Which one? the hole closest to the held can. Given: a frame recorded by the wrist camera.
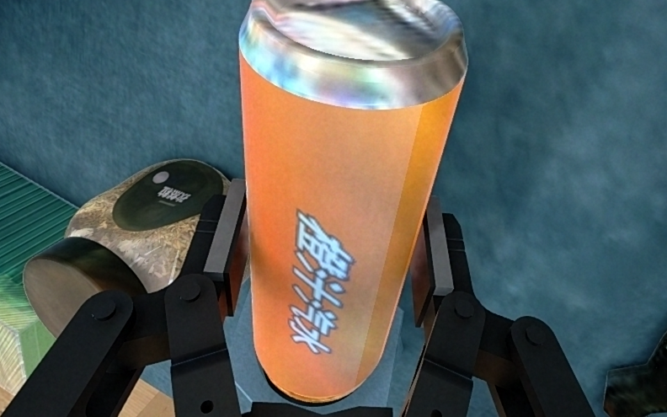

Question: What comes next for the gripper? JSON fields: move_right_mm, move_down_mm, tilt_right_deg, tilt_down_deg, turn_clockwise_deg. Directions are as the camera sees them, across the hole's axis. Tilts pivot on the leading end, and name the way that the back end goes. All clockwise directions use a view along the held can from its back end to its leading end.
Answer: {"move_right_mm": -1.0, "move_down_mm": -3.7, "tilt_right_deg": -2, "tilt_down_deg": 18, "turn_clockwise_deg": 0}
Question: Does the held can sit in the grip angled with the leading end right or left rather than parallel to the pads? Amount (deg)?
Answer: 0 degrees
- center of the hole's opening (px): x=317, y=338
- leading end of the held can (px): x=319, y=341
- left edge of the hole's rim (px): x=255, y=336
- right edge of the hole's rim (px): x=377, y=339
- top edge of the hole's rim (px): x=321, y=277
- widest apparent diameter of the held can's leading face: 118 px
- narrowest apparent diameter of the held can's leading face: 112 px
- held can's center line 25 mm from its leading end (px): x=323, y=309
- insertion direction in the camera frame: [-0.11, 0.52, 0.85]
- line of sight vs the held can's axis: 28 degrees
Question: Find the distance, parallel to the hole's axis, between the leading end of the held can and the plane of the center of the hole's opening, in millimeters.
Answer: Unclear from nearly end-on: roughly 0 to 18 mm. A side view would help.
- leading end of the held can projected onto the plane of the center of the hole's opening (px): x=319, y=346
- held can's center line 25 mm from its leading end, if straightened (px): x=320, y=329
